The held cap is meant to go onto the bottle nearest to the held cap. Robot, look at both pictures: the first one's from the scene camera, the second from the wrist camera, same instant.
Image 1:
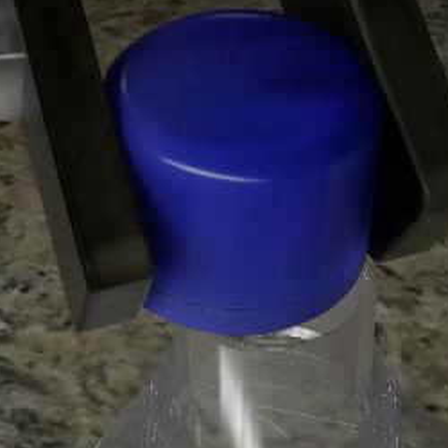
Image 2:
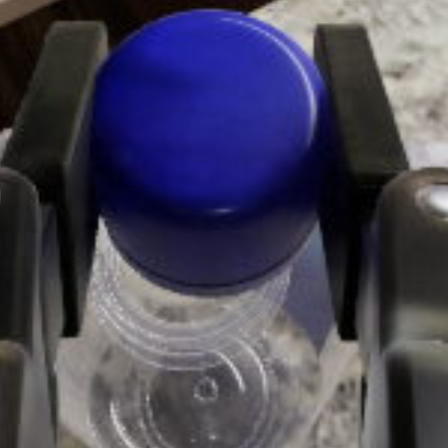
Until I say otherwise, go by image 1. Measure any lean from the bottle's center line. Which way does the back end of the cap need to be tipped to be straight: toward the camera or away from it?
The back end needs to be tipped away from the camera.
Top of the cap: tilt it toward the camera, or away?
Away
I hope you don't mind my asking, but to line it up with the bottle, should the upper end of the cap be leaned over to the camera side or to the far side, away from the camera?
Far side
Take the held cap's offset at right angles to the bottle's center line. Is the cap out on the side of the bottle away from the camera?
No
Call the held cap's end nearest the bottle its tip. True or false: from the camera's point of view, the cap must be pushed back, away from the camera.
True
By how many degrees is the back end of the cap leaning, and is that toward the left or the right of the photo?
2°, toward the right.
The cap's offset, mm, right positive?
-4.6 mm
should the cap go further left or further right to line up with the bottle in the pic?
further right
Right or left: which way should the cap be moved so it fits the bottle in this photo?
right
